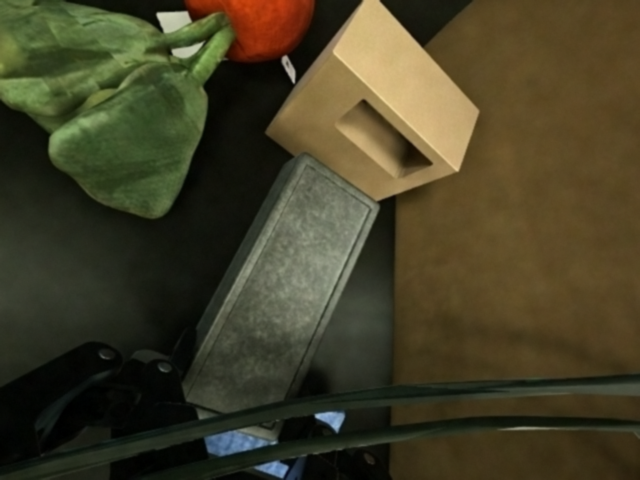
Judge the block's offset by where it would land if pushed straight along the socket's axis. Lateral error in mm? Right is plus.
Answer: -15.5 mm
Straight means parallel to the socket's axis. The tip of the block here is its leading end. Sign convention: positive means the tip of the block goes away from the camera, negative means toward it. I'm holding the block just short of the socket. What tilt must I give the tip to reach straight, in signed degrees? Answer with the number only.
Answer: 7.9
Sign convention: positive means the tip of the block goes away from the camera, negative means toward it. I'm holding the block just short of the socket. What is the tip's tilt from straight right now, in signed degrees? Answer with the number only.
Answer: -7.9
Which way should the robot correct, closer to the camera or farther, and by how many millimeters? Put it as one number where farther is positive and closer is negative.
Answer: -4.3 mm
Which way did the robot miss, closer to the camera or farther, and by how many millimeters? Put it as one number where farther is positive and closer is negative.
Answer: +4.3 mm
